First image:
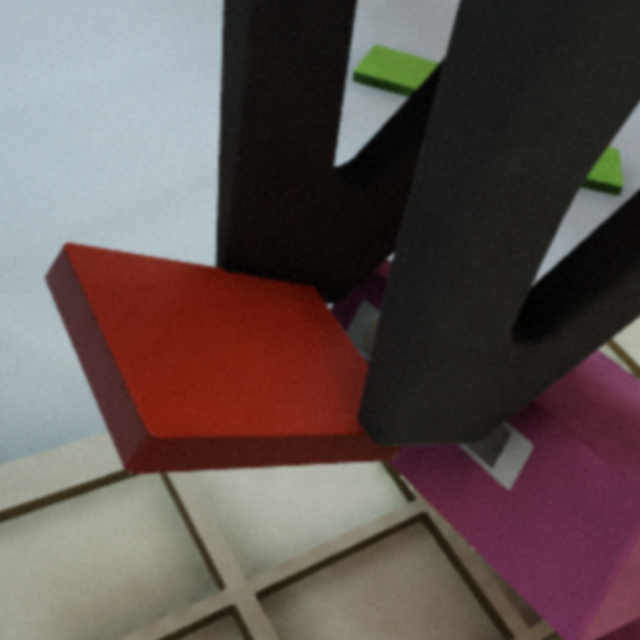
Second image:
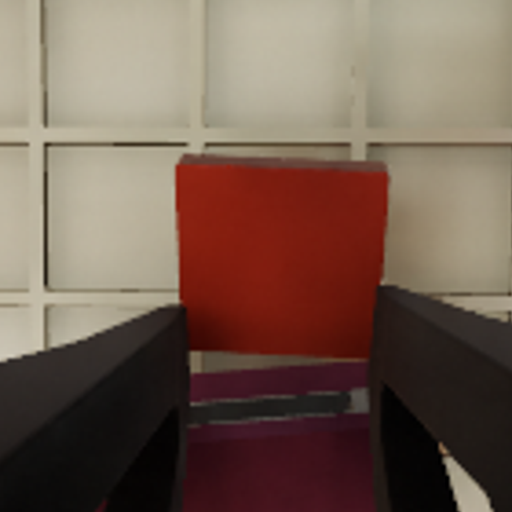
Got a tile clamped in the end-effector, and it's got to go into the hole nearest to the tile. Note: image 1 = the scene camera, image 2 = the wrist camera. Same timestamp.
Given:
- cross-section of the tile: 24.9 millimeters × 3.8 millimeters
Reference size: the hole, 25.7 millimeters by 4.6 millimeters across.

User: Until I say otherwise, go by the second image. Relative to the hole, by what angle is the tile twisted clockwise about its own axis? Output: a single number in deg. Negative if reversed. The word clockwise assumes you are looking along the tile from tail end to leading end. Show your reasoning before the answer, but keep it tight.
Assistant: Across its leading end, its midline runs from x=183, y=343 to x=375, y=353
Matched to the hole, that would run from x=182, y=351 to x=374, y=345
So it's rolled about 9° clockwise
Answer: +9
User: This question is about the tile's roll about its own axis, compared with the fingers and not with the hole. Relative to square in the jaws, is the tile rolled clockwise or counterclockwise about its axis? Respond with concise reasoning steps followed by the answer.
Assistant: Across its leading end, its midline runs from x=183, y=343 to x=375, y=353
Square in the fingers, that would run from x=183, y=347 to x=375, y=349
So it's rolled about 4° clockwise
Answer: Clockwise
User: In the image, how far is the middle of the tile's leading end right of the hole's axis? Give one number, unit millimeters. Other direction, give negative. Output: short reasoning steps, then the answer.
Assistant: Leading end at x=279, y=348, hole at x=257, y=409
Gap along the axis ≈ 9.4 mm
Pushed straight in, it lands at x=282, y=408
Its miss has a component of 25.1 px right
Scale that way ≈ 7.45 px/mm
Offset = 25.1 / 7.45 = 3.4 mm
Answer: +3.4
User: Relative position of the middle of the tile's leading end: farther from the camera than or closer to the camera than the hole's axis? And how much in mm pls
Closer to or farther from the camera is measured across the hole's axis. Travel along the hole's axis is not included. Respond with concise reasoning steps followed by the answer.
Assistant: The second image: leading end at x=279, y=348, hole at x=257, y=409
The first image: leading end at x=351, y=366, hole at x=430, y=387
Let g be the gap along the axis, d the offset away from the second image's camera, and s the offset to the right in the second image
s ≈ 3.4 mm
In the second image it looks 7.6 mm out along the axis: 0.83 g + 0.55 d - 0.01 s = 7.6
In the first image it looks -2.2 mm across the axis (down is positive): 0.83 d - 0.56 s = -2.2
Solving: g = 9.4 mm, d = -0.4 mm
Answer: 0.4 mm closer
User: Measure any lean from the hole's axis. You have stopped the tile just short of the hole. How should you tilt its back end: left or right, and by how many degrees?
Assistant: Left, 3°
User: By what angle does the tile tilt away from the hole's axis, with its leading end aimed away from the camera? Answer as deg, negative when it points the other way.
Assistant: 0
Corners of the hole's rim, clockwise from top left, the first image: x=376, y=315, x=512, y=433, x=492, y=469, x=359, y=347
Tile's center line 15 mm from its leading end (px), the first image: x=212, y=356
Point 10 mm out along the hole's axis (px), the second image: x=253, y=344
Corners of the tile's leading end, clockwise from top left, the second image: x=186, y=336, x=375, y=345, x=376, y=360, x=181, y=351
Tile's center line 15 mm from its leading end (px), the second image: x=281, y=241
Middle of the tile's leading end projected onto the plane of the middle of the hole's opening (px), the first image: x=415, y=368
